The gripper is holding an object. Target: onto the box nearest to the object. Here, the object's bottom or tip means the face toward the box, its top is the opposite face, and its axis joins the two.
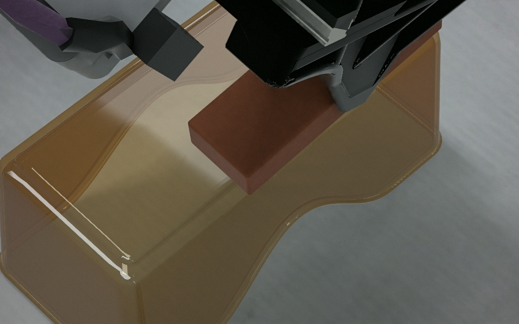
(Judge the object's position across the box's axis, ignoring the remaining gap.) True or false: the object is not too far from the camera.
True
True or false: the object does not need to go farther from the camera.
False
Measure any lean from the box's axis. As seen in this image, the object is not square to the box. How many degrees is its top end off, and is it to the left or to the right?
4 degrees, to the left
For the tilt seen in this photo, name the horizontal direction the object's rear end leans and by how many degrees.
Left, 4°
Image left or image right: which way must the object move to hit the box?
Image left
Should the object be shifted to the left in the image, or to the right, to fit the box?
It should be shifted to the left.
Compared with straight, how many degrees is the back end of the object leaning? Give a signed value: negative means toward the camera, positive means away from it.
-7°
